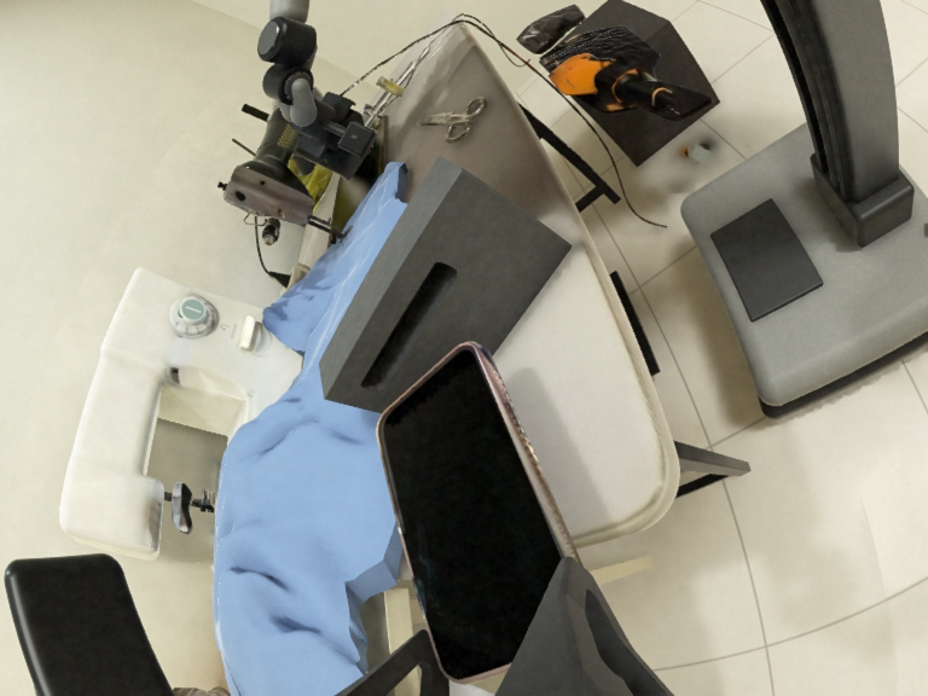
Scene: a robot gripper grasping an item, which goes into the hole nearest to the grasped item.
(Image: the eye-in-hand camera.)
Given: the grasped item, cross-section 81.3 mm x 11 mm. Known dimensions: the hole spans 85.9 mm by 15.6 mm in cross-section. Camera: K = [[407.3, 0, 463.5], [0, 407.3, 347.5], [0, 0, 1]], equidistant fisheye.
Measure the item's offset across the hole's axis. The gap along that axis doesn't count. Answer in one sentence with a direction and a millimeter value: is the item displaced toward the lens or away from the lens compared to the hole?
It is displaced 24 mm away from the lens.

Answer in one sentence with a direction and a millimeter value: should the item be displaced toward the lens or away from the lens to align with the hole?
It should be displaced 24 mm toward the lens.

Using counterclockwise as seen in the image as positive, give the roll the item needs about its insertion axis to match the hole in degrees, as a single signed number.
10

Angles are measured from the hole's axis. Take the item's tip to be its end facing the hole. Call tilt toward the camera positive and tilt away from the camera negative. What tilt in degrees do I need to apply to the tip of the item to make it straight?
-4°

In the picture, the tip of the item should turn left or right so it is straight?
left

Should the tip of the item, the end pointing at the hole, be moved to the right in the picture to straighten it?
No
